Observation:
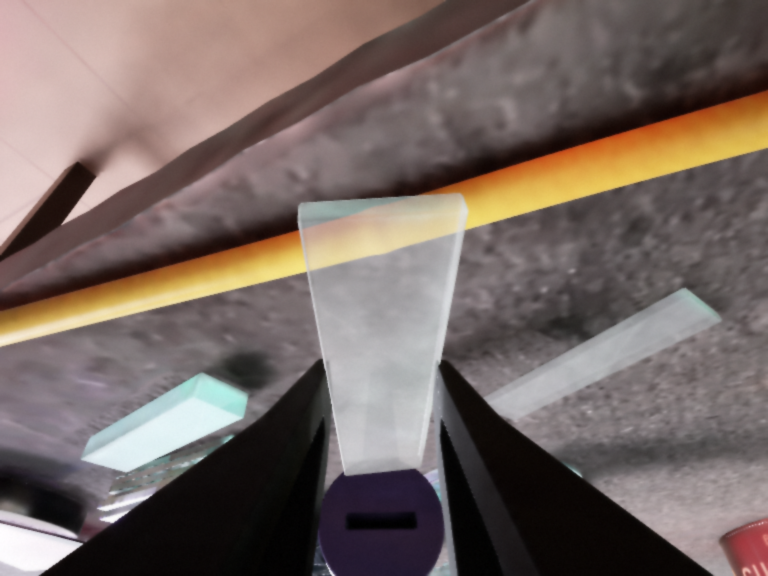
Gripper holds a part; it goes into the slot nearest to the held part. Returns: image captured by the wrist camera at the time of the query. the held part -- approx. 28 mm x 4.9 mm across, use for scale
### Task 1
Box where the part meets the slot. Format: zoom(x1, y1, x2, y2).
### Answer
zoom(240, 300, 510, 570)
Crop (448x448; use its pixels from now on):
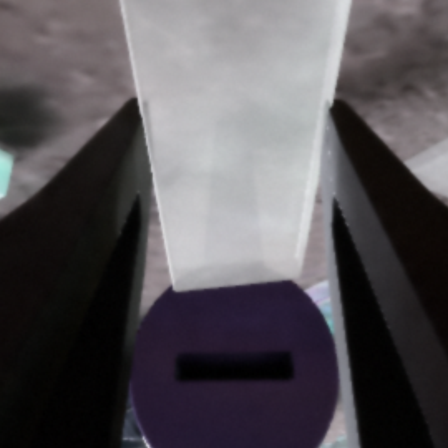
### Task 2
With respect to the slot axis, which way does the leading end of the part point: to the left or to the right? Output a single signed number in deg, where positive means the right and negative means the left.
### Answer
0
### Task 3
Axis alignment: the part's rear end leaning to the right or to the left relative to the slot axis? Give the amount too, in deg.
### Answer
0 degrees
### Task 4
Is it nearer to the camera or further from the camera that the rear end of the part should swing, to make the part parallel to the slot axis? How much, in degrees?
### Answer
0 degrees
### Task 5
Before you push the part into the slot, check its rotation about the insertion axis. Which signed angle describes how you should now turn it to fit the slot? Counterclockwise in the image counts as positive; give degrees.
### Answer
-5°
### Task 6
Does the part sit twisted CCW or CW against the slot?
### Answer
It sits twisted 5° CCW.
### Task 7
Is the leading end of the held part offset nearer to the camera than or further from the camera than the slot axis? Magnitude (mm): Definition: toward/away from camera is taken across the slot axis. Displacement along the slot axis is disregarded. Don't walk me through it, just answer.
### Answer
Further, 9.8 mm
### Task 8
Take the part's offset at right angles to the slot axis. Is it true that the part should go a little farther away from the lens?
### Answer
No
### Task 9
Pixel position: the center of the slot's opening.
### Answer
(234, 366)
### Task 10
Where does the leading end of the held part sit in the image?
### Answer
(236, 274)
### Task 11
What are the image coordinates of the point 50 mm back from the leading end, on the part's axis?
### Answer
(236, 168)
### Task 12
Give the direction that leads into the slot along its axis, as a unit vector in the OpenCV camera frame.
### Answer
[-0.01, 0.67, 0.74]
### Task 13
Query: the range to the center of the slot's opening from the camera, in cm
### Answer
20.4 cm
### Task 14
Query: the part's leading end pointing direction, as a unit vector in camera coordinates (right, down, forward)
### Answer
[0.00, 0.66, 0.75]
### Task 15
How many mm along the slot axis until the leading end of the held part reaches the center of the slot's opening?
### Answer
Hard to tell when looking along the axis: roughly 17 to 39 mm. A side view would settle it.
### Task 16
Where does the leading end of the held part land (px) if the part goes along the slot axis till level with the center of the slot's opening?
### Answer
(235, 324)
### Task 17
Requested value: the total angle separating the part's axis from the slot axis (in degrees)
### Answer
1 degree
